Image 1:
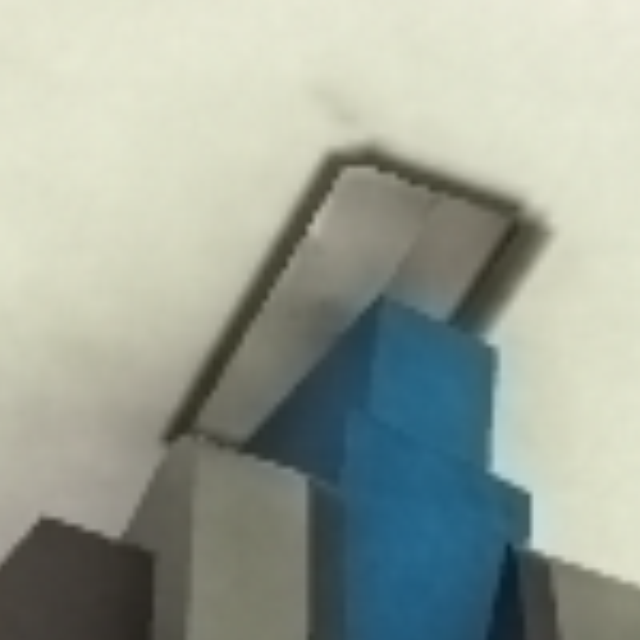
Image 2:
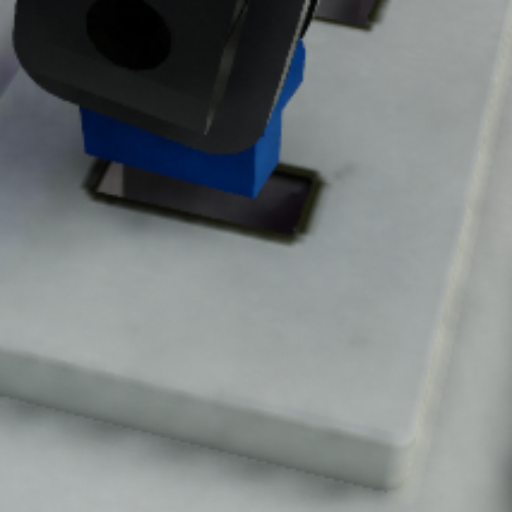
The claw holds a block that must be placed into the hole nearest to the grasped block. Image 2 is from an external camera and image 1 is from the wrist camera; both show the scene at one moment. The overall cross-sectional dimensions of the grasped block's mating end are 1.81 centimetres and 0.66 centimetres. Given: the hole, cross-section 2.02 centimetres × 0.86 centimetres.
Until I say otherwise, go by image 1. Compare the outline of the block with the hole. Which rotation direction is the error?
Clockwise

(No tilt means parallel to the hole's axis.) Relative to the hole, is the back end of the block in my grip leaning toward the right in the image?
No

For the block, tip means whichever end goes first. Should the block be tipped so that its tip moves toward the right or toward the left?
Its tip should move toward the left.

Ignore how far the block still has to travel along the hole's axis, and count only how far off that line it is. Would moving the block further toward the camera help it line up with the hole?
Yes

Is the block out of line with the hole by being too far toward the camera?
No

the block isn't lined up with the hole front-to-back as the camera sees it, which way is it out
back, away from the camera

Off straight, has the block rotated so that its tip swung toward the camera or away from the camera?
Toward the camera

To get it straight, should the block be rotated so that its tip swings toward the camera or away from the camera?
Away from the camera
